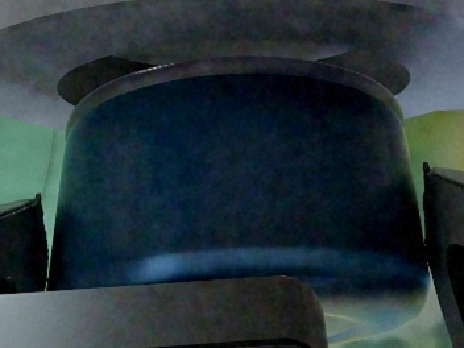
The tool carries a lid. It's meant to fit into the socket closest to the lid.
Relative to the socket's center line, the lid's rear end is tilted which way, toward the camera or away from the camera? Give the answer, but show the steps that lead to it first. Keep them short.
If it were straight, the lid would be seen about 79° from end-on
It's seen about 68° from end-on
Its rear end leans 79 - 68 = 11° toward the camera, so its leading end points away from the camera
Final answer: toward
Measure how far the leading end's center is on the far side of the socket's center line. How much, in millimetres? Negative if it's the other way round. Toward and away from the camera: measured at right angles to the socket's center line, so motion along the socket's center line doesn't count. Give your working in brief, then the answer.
Leading end at [237, 130], socket at [236, 91]
Gap along the axis ≈ 8.5 mm
Pushed straight in, it lands at [236, 91]
Its miss has a component of 0.7 px toward the camera
Scale that way ≈ 1.09 px/mm
Offset = 0.7 / 1.09 = 0.6 mm
Final answer: -0.6
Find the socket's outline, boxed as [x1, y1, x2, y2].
[56, 39, 409, 126]
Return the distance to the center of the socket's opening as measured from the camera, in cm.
16.8 cm
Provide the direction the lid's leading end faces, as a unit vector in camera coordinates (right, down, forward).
[-0.05, -0.84, 0.55]
